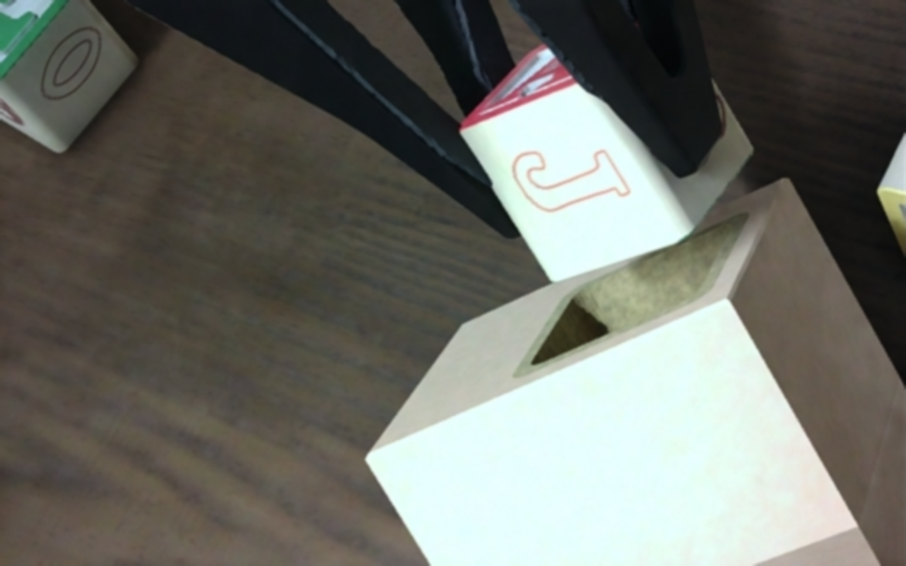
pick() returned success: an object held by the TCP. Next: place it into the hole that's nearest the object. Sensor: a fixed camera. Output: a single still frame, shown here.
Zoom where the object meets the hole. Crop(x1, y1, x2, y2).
crop(380, 0, 850, 470)
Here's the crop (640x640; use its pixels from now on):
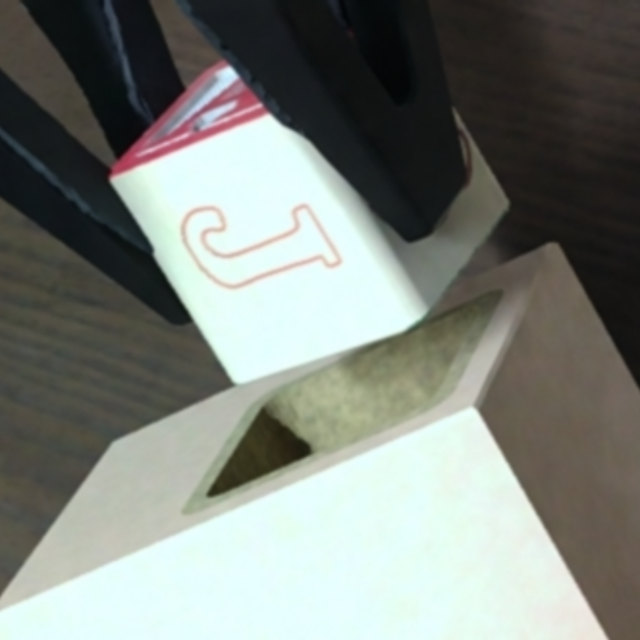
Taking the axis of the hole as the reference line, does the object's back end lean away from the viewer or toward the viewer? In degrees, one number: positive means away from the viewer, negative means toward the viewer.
-4
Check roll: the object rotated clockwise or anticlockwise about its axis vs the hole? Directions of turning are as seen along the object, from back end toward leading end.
clockwise
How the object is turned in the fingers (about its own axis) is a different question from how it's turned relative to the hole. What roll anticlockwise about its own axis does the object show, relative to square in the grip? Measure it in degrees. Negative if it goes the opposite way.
-6
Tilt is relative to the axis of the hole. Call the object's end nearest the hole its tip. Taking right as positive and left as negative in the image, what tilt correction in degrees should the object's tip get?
-2°
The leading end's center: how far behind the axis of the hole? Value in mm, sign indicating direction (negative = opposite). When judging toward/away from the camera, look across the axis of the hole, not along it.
-0.8
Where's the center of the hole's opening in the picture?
(345, 399)
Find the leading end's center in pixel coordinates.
(373, 294)
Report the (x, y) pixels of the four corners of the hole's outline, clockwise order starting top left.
(267, 397), (485, 299), (432, 402), (199, 504)
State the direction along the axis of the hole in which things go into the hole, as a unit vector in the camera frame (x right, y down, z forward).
[0.50, 0.84, 0.20]
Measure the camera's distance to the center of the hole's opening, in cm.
36.5 cm
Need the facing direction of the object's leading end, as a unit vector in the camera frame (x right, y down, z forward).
[0.52, 0.81, 0.27]
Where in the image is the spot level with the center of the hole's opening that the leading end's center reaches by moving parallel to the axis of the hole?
(412, 363)
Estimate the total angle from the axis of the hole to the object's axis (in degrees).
4
